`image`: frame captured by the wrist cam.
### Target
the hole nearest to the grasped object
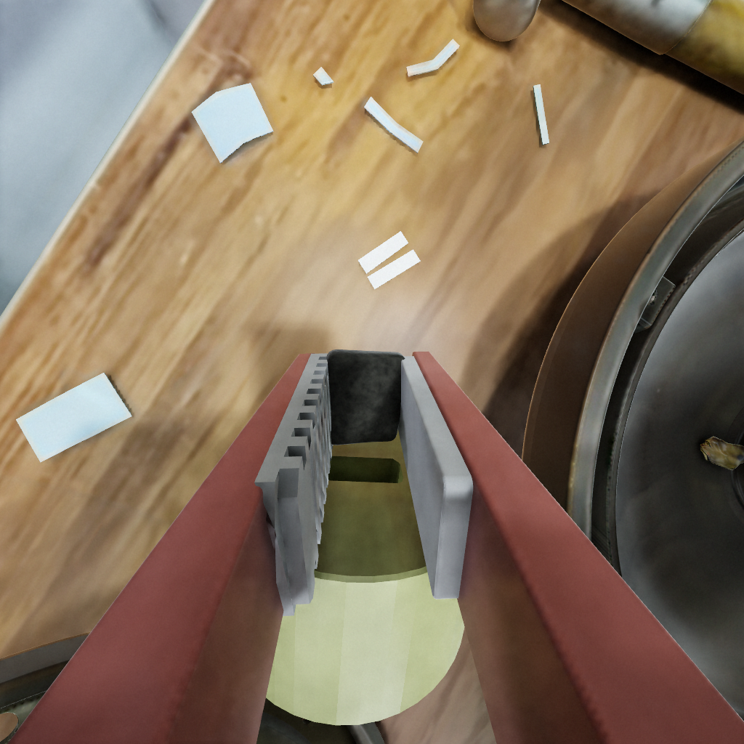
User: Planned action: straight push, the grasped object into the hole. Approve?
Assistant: Not yet. Swing the grasped object's rear end 5.5° farther from the camera, pivoting on its leading end. Roll it 7.8° clockwise, as seen from its rear end. Then guide it straight in.
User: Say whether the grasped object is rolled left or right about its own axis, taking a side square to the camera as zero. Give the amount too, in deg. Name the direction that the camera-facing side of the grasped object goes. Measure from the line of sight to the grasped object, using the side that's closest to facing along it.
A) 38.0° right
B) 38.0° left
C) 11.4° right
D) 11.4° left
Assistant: C
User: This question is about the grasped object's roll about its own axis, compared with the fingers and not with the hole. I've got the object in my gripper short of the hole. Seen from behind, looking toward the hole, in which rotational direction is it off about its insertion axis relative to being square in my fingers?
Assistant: Counter-clockwise
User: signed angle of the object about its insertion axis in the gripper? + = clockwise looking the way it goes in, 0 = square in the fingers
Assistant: -8.5°
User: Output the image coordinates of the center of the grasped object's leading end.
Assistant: (362, 441)
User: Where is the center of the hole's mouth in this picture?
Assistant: (357, 468)
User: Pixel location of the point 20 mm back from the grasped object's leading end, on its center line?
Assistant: (368, 358)
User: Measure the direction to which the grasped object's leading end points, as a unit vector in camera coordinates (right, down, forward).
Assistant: [-0.08, 0.93, 0.36]
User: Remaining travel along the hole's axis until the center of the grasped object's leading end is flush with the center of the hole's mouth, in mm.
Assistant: 8.2 mm
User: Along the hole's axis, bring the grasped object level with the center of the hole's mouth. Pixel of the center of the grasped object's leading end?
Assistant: (359, 472)
